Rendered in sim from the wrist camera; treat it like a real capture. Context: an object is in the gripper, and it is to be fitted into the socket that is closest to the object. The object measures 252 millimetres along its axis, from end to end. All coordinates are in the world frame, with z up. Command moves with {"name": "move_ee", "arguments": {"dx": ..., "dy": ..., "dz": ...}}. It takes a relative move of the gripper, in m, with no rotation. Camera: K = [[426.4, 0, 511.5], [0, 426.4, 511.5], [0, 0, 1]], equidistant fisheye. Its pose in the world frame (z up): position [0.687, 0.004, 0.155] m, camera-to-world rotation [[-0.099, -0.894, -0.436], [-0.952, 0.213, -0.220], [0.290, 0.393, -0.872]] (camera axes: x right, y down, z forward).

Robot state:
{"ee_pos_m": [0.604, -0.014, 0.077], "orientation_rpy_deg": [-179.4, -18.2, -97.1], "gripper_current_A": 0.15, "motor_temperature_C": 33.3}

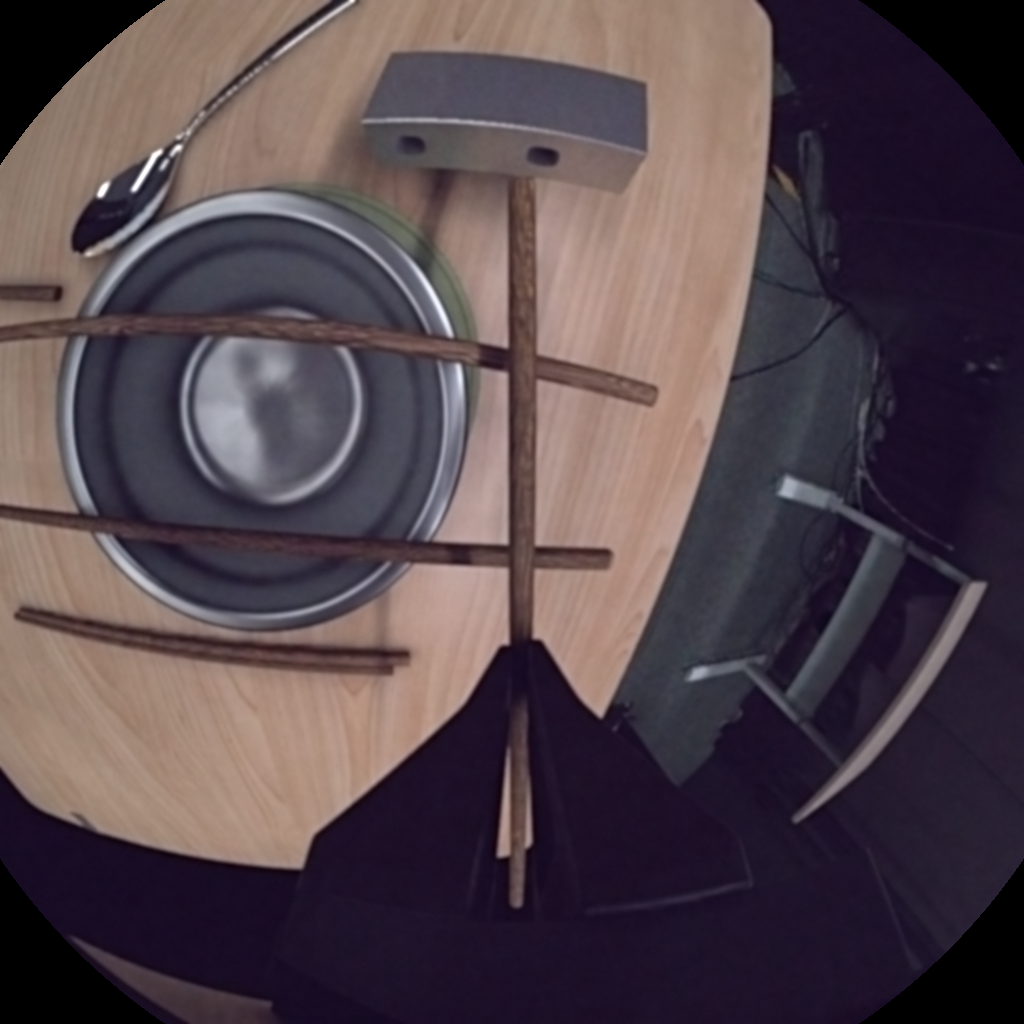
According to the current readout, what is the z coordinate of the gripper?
0.077 m
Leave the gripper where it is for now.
{"name": "move_ee", "arguments": {"dx": 0.000, "dy": 0.000, "dz": 0.000}}
